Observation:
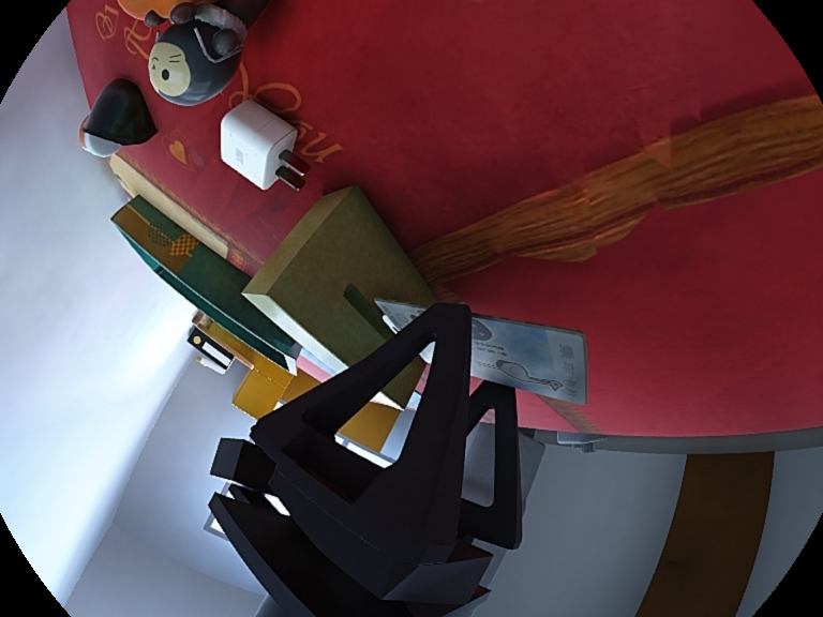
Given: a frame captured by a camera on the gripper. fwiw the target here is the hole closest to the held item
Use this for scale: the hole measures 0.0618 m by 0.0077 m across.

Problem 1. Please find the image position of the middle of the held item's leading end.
[393, 330]

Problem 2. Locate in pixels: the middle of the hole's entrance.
[383, 327]

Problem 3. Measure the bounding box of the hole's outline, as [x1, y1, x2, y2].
[341, 281, 415, 364]

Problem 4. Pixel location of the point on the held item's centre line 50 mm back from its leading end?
[478, 351]

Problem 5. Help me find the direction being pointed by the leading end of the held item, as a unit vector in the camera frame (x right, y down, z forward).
[-0.74, -0.13, 0.66]

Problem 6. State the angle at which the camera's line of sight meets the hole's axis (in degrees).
46 degrees

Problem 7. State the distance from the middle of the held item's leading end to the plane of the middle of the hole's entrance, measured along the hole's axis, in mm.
1.1 mm

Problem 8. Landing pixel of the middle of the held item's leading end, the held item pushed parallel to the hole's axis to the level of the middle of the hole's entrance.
[391, 330]

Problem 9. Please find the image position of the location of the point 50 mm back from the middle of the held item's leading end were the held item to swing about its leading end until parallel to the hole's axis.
[481, 343]

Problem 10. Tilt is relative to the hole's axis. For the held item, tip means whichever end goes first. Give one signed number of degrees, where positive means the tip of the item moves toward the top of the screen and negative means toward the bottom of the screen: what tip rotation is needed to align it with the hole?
-4

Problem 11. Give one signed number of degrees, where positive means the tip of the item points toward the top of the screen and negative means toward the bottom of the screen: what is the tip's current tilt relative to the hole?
4

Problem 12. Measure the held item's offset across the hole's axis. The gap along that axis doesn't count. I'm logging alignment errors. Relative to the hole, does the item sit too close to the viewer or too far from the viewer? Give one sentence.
It sits too far from the viewer.

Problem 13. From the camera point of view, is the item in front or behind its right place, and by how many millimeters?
Behind, 6.5 mm

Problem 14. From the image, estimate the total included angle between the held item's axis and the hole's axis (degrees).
4 degrees
